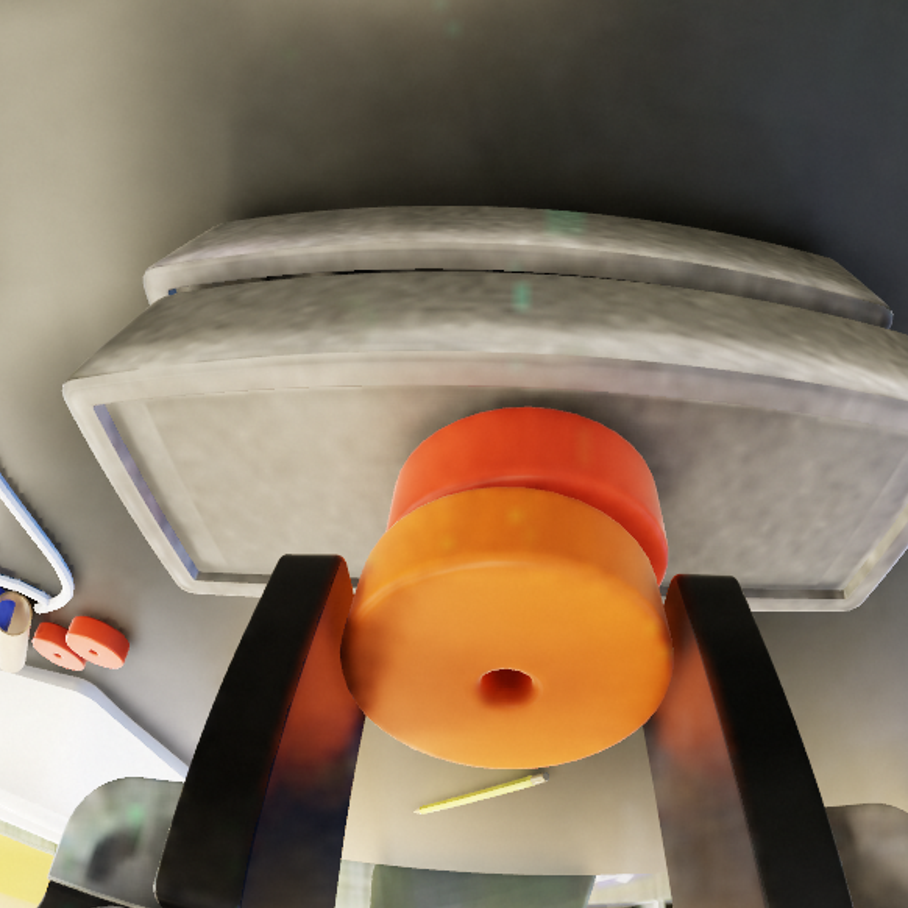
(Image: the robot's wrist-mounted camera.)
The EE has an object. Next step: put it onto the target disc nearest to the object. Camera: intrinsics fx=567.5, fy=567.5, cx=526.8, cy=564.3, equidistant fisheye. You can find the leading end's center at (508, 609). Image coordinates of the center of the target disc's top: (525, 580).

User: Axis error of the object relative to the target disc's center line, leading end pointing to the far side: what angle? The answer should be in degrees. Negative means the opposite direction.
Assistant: 13

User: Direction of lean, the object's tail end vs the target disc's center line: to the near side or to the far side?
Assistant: near side

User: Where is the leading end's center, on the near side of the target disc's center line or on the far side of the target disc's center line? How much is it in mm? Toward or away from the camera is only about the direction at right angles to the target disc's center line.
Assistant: far side, 0.3 mm

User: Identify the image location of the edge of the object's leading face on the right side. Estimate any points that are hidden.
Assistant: (654, 611)

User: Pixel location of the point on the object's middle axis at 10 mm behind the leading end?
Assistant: (506, 678)

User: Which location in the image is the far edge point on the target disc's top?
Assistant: (522, 649)

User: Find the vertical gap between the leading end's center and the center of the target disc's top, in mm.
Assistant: 3.9 mm

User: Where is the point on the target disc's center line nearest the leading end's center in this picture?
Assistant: (525, 608)

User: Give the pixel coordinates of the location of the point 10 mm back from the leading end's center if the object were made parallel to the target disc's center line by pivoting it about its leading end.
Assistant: (506, 690)

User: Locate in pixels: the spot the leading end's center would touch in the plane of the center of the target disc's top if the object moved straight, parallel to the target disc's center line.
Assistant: (509, 581)
